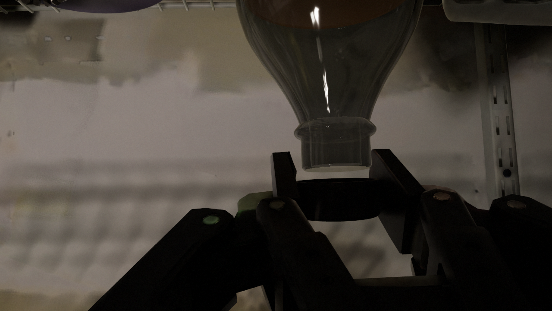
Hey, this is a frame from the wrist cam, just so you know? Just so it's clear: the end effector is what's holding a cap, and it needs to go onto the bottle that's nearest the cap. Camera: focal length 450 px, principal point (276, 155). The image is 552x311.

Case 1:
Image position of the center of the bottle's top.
(336, 169)
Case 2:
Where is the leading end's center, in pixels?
(336, 180)
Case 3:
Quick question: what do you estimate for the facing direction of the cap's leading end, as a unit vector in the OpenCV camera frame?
[-0.04, -1.00, 0.01]
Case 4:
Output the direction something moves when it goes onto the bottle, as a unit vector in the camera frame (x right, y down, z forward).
[-0.02, -0.99, 0.13]
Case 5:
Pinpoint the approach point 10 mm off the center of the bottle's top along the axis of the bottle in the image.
(337, 198)
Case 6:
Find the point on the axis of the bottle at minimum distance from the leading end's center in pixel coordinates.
(336, 180)
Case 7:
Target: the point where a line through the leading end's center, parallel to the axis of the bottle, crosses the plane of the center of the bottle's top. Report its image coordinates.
(335, 170)
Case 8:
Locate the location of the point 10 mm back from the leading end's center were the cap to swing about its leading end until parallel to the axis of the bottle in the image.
(337, 208)
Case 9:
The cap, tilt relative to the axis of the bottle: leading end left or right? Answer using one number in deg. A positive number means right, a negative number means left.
0
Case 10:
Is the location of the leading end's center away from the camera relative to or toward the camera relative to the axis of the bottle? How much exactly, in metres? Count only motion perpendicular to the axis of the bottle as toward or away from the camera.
Unclear from this view: probably between 0.0020 m toward and 0.0130 m away. A closer look or another angle would help.
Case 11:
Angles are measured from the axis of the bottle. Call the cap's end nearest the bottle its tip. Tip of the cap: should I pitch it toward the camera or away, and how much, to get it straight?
Away, 7°
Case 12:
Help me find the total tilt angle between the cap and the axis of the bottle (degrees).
7°
